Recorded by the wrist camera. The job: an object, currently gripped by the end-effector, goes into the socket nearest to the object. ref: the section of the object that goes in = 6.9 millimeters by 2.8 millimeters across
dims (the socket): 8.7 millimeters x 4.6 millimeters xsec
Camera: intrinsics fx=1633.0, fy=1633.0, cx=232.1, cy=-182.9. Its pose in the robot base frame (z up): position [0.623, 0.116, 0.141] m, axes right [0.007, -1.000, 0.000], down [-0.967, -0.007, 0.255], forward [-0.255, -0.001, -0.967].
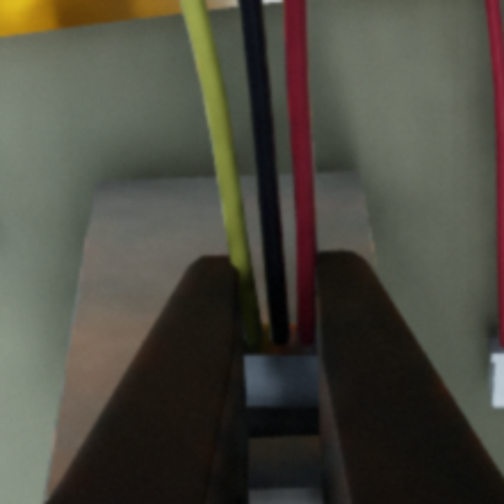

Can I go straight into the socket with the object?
Not yet. Swing the object's tail end 21.7° away from the camera, pivoting on its leading end. Roll it 3.5° counterclockwise, as seen from its tail end. Move the object 2 mm away from the camera. Then push it straight in.
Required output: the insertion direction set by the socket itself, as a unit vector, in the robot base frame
[-1.00, -0.05, 0.00]
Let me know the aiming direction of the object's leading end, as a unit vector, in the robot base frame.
[-0.93, -0.05, -0.37]
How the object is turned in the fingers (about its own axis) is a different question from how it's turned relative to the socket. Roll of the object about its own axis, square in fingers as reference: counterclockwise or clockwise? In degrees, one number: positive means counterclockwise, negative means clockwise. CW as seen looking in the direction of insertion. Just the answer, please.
-2.3
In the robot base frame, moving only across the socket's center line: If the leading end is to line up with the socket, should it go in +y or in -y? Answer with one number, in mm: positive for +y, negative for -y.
0
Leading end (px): (282, 393)
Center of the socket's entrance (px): (285, 416)
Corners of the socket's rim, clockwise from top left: (225, 399), (343, 395), (347, 434), (225, 438)
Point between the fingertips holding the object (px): (280, 321)
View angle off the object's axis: 34.1°
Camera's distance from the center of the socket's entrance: 12.6 cm
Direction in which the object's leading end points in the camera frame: [0.04, 0.80, 0.59]
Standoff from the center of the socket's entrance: 3 mm
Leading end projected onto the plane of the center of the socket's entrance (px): (284, 432)
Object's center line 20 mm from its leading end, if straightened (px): (273, 133)
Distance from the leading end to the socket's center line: 2 mm
